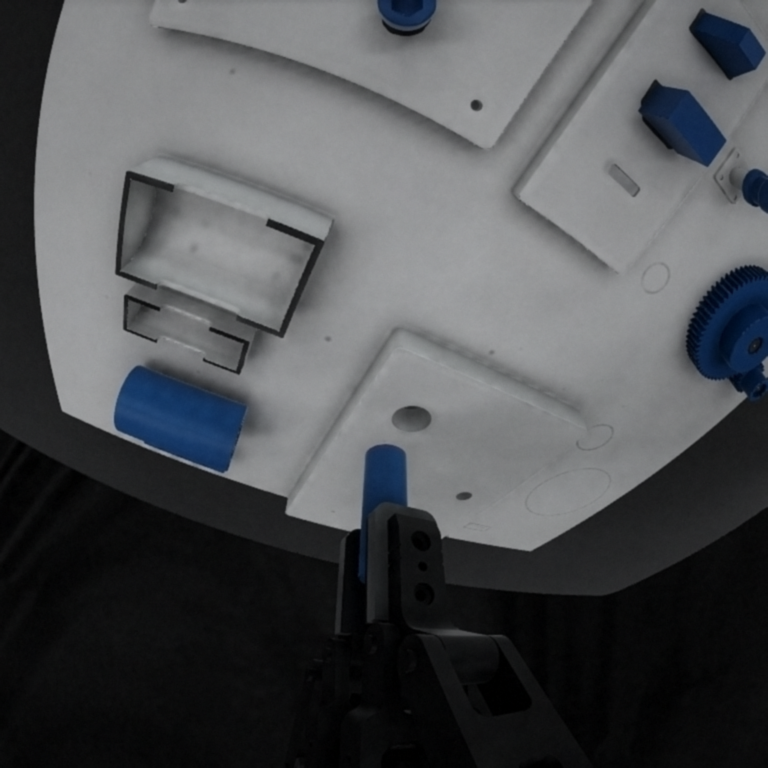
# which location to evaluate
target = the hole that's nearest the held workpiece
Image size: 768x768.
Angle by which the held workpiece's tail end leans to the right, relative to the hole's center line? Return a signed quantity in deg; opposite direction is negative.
0.5
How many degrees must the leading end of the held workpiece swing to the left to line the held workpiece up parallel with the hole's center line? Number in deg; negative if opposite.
-0.5
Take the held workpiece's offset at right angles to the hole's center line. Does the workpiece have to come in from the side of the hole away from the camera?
No
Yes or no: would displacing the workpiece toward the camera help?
No
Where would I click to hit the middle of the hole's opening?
x=411, y=419
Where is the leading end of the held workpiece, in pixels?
x=385, y=455
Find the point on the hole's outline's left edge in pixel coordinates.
x=391, y=419
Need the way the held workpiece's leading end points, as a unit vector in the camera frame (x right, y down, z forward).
[0.02, -0.68, 0.73]
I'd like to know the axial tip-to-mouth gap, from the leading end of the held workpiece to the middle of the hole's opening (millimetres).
20.7
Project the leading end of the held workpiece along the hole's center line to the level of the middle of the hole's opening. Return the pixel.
x=386, y=415
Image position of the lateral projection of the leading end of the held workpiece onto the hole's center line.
x=412, y=459
